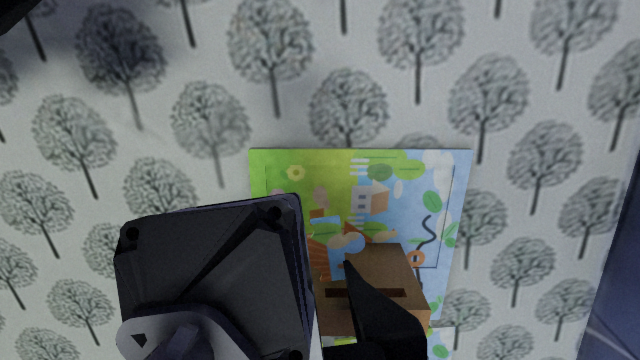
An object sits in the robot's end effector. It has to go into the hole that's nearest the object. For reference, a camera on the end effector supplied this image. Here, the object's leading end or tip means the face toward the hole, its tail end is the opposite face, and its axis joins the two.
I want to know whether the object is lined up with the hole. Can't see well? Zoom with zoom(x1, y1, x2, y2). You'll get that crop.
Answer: zoom(130, 70, 420, 360)
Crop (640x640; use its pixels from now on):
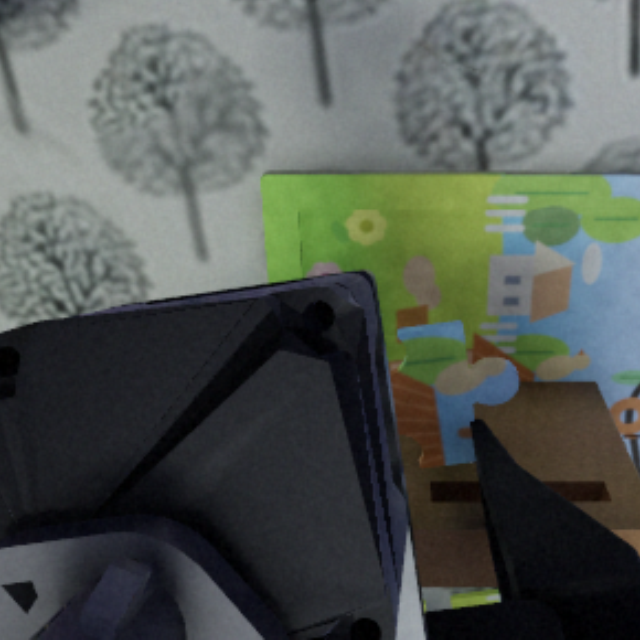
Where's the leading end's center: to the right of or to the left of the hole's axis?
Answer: Left
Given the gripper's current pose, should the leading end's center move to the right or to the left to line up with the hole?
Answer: Right
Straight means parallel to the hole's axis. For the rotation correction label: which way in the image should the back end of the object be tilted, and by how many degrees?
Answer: Right, 7.8°
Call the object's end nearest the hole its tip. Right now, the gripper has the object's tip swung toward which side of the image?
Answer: Right
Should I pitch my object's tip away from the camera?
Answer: No.
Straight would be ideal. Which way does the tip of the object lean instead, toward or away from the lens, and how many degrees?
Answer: Away from the lens, 3.1°
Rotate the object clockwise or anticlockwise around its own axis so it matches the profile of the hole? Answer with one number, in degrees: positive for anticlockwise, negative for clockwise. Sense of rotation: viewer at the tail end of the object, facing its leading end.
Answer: 0.0
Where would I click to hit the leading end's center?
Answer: (400, 469)
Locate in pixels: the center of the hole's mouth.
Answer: (519, 491)
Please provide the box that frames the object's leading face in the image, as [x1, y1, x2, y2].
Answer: [321, 457, 479, 481]
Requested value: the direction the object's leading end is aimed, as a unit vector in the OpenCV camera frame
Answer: [0.11, 0.90, 0.42]
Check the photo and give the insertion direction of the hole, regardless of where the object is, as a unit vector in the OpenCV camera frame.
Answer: [-0.03, 0.92, 0.38]
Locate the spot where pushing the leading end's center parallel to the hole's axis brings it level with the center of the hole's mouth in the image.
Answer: (399, 488)
